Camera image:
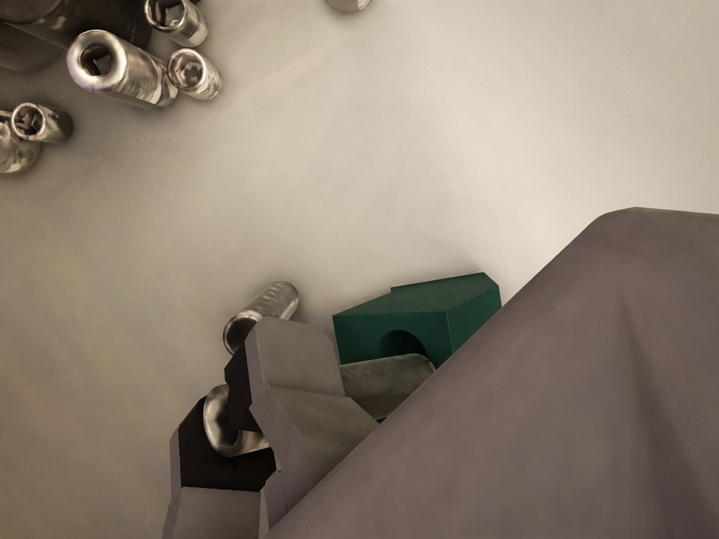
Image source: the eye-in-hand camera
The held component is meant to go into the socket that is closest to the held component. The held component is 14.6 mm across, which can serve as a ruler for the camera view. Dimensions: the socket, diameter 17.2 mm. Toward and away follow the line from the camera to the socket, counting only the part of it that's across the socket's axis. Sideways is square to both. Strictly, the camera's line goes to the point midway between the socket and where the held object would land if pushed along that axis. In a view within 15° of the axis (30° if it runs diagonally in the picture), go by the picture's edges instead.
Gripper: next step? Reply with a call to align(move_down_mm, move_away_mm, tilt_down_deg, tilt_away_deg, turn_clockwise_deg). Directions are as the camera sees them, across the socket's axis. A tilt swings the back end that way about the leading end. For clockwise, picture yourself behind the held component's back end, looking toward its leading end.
align(-6.9, 3.4, 12, -2, 0)
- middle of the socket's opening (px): x=402, y=359
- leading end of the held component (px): x=418, y=380
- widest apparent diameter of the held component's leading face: 55 px
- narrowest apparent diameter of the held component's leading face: 41 px
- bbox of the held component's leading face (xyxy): [398, 353, 440, 407]
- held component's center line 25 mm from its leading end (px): x=354, y=393
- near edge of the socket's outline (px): x=424, y=346
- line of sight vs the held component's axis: 40°
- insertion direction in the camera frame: [0.58, -0.19, 0.79]
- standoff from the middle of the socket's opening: 2.8 mm
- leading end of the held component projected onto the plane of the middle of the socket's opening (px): x=423, y=376
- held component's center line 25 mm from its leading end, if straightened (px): x=365, y=413
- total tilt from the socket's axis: 12°
